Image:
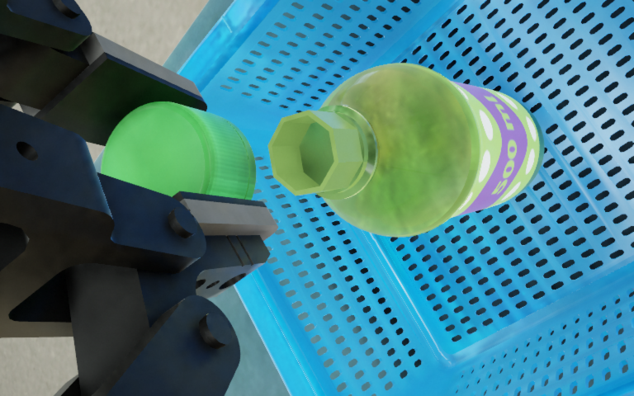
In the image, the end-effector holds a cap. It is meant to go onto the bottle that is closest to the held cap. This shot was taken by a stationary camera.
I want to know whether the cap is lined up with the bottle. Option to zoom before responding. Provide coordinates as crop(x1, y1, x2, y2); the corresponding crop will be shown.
crop(100, 0, 440, 340)
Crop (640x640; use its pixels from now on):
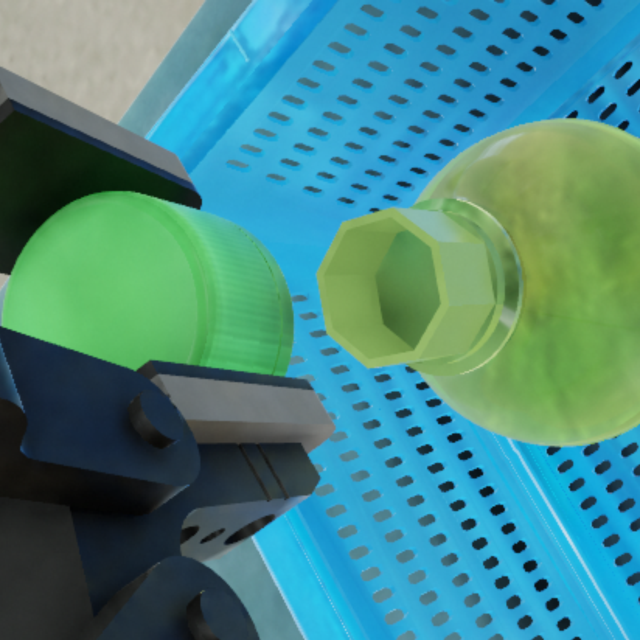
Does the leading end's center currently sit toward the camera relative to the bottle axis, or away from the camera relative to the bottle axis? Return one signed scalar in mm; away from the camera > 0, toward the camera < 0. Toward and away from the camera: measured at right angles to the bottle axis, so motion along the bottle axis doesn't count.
5.5
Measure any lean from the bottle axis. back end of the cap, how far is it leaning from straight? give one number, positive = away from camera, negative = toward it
-13°
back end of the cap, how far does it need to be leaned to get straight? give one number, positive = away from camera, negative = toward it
+13°
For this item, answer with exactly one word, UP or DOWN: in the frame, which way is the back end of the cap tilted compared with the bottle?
UP
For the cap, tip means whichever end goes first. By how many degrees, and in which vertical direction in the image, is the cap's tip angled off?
8° down
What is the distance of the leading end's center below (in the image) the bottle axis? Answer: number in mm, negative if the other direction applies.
4.8
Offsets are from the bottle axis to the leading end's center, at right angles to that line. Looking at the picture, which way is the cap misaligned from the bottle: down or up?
Down
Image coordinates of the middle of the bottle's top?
(379, 289)
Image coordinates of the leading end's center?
(189, 332)
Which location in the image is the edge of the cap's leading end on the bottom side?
(187, 451)
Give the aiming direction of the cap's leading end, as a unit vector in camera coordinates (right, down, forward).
[0.35, 0.06, 0.93]
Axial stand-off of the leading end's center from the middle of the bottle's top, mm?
35.7 mm
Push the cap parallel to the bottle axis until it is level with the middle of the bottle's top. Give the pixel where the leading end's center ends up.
(352, 321)
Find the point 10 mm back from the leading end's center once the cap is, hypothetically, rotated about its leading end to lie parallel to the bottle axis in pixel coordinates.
(129, 336)
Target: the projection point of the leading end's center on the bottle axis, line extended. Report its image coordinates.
(218, 293)
